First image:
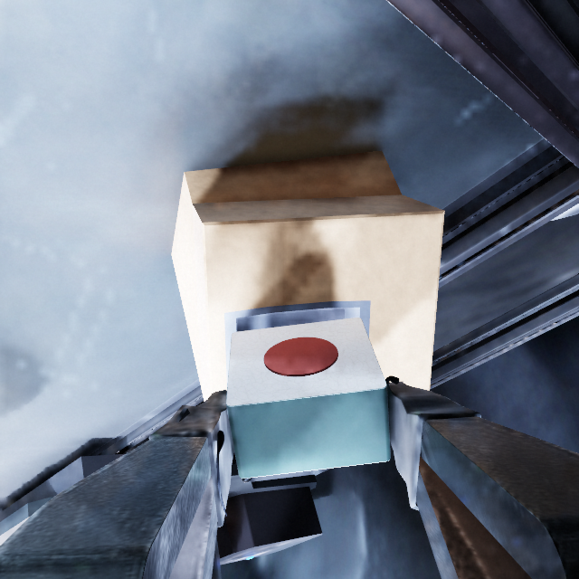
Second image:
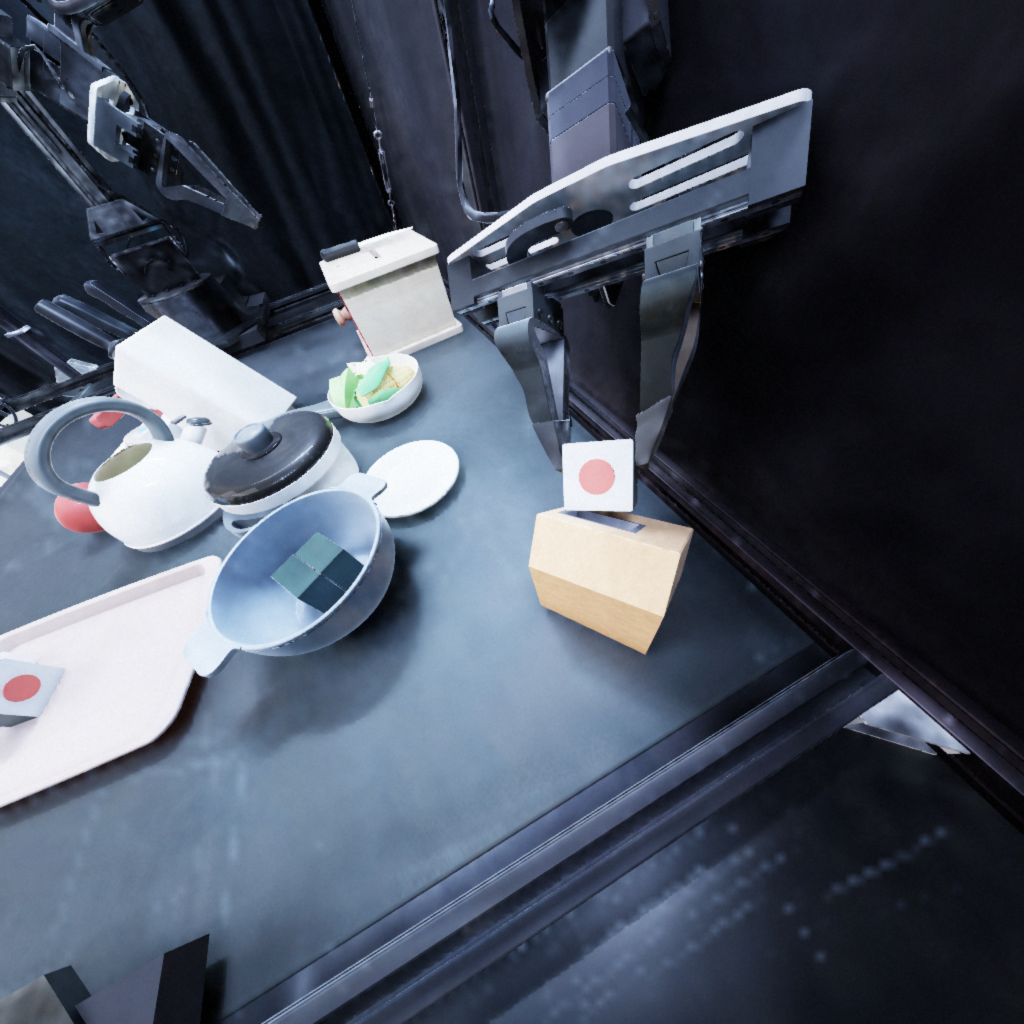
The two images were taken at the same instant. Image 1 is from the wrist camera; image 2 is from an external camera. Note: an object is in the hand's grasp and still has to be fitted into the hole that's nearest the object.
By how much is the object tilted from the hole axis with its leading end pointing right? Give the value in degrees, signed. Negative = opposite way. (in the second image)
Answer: 12
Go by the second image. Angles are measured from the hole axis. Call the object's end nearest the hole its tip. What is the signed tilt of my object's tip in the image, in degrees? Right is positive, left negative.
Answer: 12°
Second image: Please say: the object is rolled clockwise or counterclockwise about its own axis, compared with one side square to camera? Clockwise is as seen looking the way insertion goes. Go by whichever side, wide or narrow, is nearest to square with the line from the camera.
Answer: Clockwise
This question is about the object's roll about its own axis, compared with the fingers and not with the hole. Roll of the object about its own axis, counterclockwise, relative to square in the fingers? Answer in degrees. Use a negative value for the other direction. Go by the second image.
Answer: 5
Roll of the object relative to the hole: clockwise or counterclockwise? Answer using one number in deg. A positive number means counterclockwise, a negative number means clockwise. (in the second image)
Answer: 7
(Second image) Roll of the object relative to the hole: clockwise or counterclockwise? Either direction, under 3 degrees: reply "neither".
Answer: Counterclockwise
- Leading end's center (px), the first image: x=300, y=356
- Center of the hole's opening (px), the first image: x=299, y=346
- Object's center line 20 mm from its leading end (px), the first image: x=305, y=396
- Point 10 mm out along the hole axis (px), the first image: x=308, y=360
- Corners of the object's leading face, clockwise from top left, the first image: x=231, y=332, x=361, y=316, x=365, y=379, x=241, y=394
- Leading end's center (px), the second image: x=600, y=507
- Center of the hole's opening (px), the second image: x=601, y=518
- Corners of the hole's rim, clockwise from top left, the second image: x=563, y=513, x=578, y=509, x=639, y=524, x=629, y=531
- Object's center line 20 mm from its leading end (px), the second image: x=600, y=470
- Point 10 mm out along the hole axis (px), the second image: x=605, y=501
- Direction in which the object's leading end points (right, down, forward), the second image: [0.07, 0.98, 0.19]
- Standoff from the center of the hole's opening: 6.3 mm
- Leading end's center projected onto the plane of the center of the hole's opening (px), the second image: x=598, y=518
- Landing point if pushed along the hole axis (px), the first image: x=294, y=347
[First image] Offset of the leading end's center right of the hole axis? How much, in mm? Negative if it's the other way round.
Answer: -1.5
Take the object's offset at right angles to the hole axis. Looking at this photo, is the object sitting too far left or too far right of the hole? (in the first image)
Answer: It's sitting too far left.
